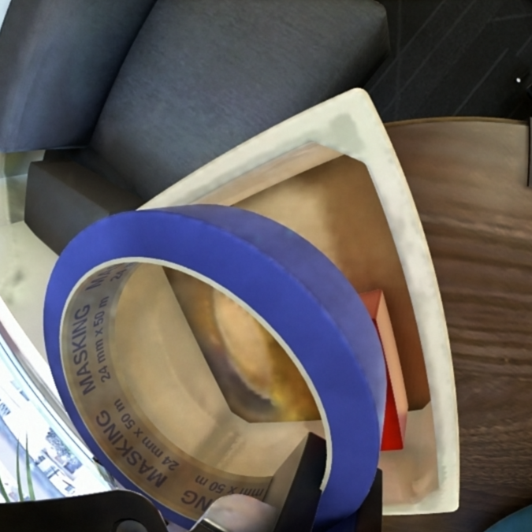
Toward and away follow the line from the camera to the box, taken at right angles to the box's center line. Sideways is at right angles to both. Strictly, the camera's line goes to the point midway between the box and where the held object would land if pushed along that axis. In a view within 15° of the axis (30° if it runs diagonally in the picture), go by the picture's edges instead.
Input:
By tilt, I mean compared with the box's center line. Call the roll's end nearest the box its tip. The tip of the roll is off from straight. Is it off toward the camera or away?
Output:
away
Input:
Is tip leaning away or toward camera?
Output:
away
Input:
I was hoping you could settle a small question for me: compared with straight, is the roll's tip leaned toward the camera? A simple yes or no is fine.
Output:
No
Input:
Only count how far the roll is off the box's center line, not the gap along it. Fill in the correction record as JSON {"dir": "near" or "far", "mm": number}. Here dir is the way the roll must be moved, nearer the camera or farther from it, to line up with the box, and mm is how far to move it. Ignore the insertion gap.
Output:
{"dir": "far", "mm": 7.4}
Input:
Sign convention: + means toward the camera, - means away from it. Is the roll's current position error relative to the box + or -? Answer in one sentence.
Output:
The error is +.
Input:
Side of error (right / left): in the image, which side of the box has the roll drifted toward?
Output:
Left
